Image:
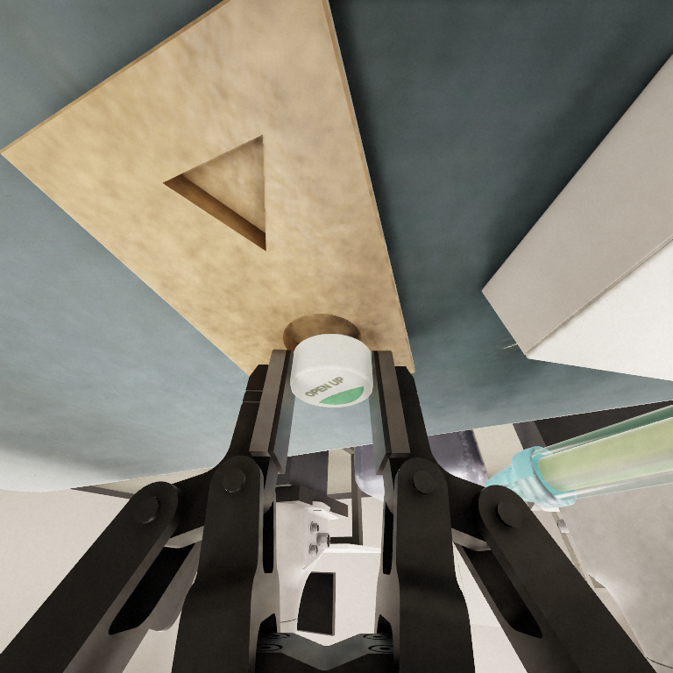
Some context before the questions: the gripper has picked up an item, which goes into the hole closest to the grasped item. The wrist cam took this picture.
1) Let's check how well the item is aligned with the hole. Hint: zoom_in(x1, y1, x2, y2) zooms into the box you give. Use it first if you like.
zoom_in(250, 270, 450, 470)
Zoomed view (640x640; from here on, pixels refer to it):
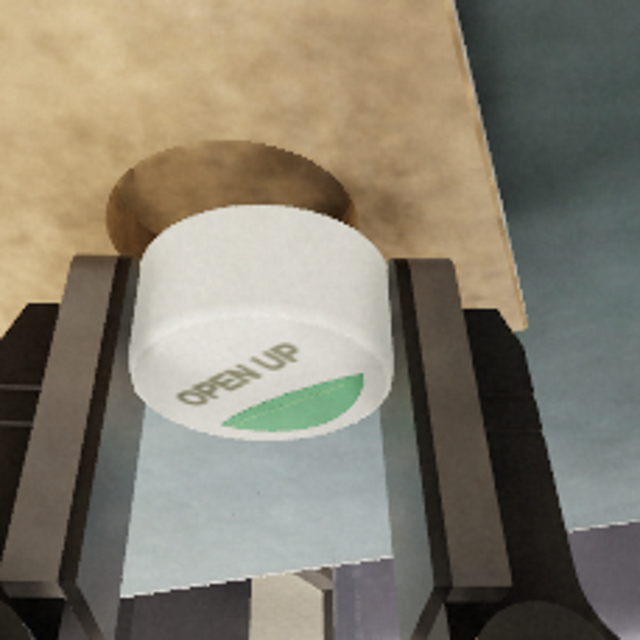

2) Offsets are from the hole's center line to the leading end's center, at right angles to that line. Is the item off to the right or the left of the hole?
It's off to the right.

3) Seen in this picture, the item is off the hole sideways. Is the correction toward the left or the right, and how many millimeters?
Toward the left, 4.4 mm

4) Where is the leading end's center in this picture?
(264,284)

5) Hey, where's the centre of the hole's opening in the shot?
(232,231)

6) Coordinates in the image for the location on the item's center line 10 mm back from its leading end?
(261,355)

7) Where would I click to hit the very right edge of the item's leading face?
(388,291)

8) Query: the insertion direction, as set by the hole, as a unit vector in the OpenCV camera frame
[0.02, -0.76, 0.65]

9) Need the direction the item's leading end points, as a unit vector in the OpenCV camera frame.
[0.02, -0.77, 0.64]

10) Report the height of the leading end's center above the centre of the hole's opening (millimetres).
8.8

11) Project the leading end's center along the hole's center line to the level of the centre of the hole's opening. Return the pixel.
(266,229)

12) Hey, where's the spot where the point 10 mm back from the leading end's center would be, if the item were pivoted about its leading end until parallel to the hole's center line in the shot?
(261,354)
